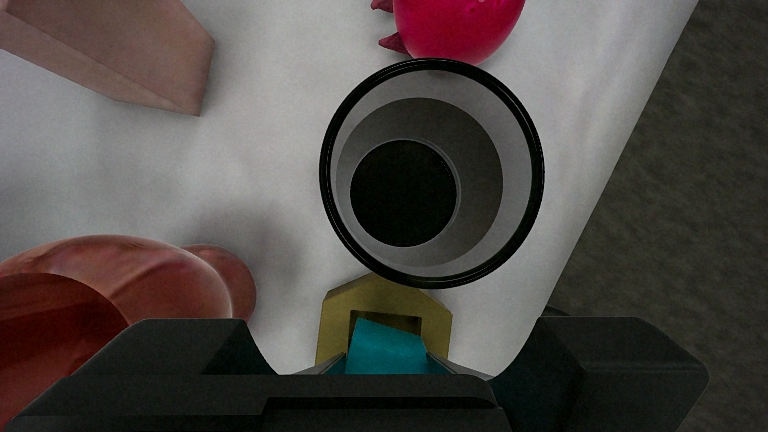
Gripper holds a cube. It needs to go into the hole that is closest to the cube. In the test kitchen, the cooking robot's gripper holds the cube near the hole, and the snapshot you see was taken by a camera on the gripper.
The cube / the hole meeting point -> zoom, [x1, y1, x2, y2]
[300, 262, 470, 432]
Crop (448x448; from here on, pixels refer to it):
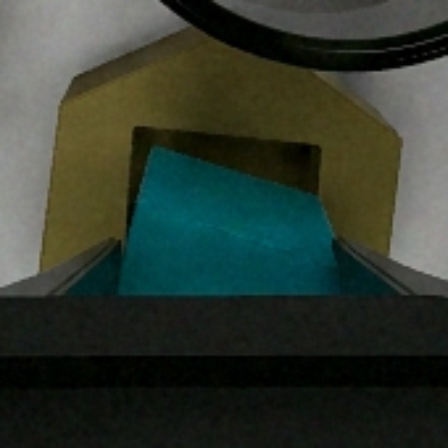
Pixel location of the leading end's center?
[216, 249]
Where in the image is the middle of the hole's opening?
[221, 222]
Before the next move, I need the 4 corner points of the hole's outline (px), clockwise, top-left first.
[134, 125], [329, 145], [308, 318], [112, 301]
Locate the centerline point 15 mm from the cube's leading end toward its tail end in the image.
[218, 279]
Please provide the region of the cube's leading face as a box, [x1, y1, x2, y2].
[102, 142, 327, 357]
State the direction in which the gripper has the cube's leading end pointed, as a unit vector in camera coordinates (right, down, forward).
[-0.04, 0.08, 1.00]
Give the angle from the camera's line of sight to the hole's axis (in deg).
26°
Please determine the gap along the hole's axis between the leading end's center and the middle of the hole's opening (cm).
0.3 cm
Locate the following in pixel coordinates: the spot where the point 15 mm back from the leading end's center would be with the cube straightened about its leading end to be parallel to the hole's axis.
[219, 284]
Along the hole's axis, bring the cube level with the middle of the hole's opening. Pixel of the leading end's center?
[215, 242]
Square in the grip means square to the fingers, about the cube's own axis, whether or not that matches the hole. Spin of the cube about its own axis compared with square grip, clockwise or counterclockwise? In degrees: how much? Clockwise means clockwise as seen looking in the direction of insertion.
clockwise, 18°
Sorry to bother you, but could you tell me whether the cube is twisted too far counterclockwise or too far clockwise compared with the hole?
Clockwise
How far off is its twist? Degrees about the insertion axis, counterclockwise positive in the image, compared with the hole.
-11
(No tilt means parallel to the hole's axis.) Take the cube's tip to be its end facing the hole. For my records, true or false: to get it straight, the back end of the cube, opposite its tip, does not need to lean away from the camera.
False
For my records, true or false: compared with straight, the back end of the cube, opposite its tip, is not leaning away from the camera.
True
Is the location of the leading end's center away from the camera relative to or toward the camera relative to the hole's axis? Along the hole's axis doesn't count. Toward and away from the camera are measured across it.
away
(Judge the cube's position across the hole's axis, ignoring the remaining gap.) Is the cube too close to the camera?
No.
